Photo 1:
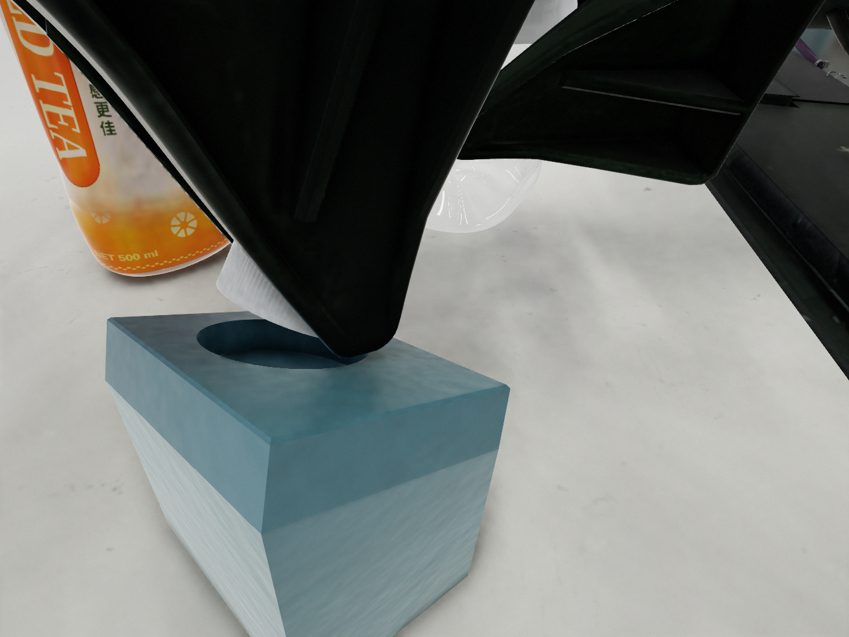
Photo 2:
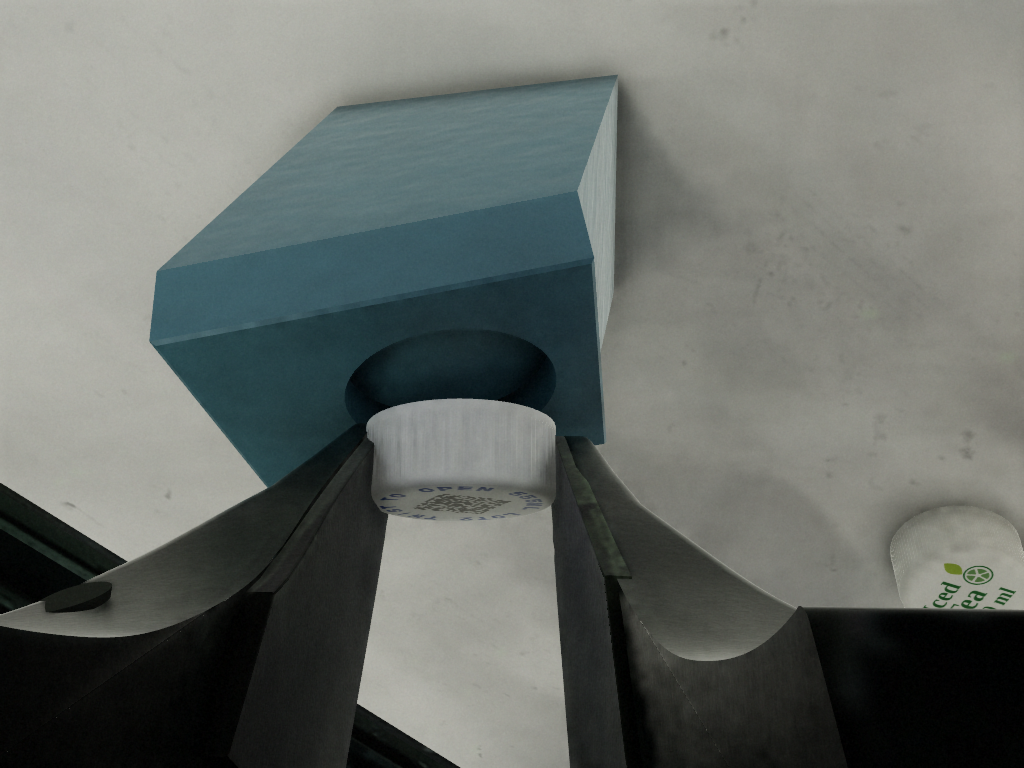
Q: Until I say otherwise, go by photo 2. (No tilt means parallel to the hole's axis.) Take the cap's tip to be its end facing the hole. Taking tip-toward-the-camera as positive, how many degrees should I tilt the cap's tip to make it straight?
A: -14 degrees
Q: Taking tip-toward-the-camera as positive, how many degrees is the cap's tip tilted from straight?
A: 14 degrees
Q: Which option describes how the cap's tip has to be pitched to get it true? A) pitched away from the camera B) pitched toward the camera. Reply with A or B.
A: A
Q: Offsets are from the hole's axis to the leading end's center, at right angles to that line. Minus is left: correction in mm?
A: -0.8 mm
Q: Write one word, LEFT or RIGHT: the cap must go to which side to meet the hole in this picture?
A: LEFT
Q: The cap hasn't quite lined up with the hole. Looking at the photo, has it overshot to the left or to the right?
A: It has overshot to the right.
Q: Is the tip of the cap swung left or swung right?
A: It's swung right.
